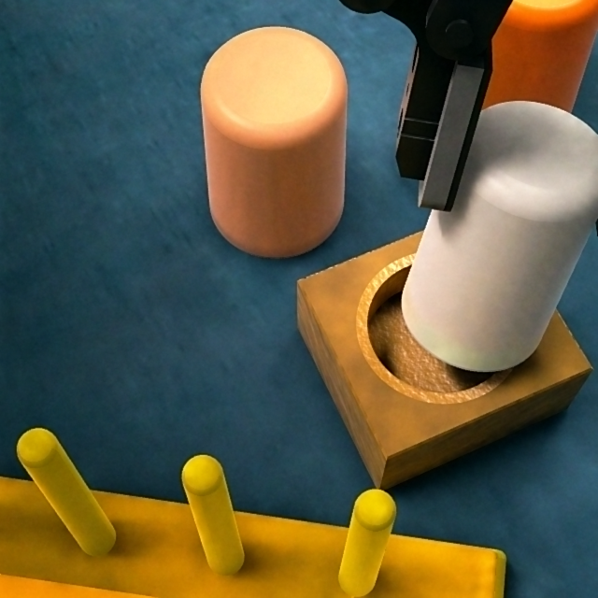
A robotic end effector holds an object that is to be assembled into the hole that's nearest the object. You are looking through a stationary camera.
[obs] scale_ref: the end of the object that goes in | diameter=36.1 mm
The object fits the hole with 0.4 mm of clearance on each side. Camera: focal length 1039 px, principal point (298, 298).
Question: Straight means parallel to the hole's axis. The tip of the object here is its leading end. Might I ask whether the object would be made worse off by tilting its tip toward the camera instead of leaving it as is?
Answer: Yes
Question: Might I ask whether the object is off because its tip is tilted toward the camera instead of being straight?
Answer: Yes
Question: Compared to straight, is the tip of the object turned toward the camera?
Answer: Yes
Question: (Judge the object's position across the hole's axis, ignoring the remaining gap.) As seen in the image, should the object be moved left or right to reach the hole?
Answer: Left
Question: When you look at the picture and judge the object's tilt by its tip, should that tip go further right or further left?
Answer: The tip should go further right.
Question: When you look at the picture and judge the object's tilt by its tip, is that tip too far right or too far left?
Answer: The tip is too far left.
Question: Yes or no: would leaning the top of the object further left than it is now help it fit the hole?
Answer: yes
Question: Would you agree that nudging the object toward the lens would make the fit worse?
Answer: No
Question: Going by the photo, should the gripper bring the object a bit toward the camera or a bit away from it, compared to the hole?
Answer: A bit toward the camera, 3.8 mm.
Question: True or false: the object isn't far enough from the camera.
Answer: False
